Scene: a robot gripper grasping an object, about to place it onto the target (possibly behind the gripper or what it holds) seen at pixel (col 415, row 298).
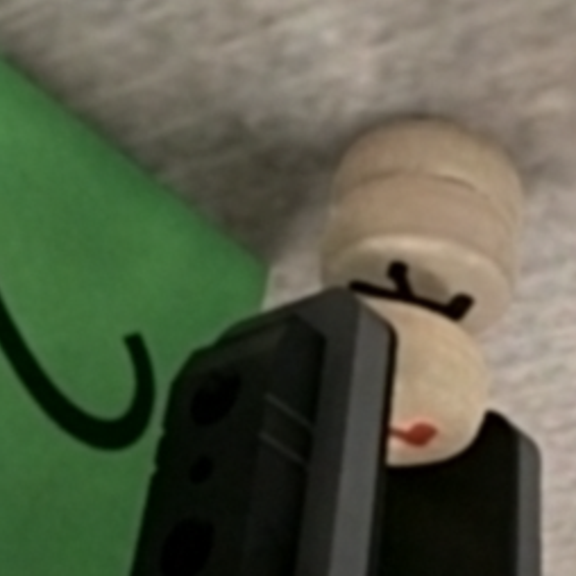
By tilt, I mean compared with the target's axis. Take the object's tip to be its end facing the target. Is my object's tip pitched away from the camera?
No.
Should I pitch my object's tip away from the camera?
Yes.
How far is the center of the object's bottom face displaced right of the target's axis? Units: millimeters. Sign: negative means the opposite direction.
-3
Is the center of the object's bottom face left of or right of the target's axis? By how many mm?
left, 3 mm
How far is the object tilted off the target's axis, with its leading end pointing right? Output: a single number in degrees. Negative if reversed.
2.8
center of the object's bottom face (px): (386, 348)
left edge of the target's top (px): (318, 288)
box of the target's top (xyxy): [320, 239, 511, 349]
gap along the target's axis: 8 mm
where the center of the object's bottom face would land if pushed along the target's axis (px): (392, 296)
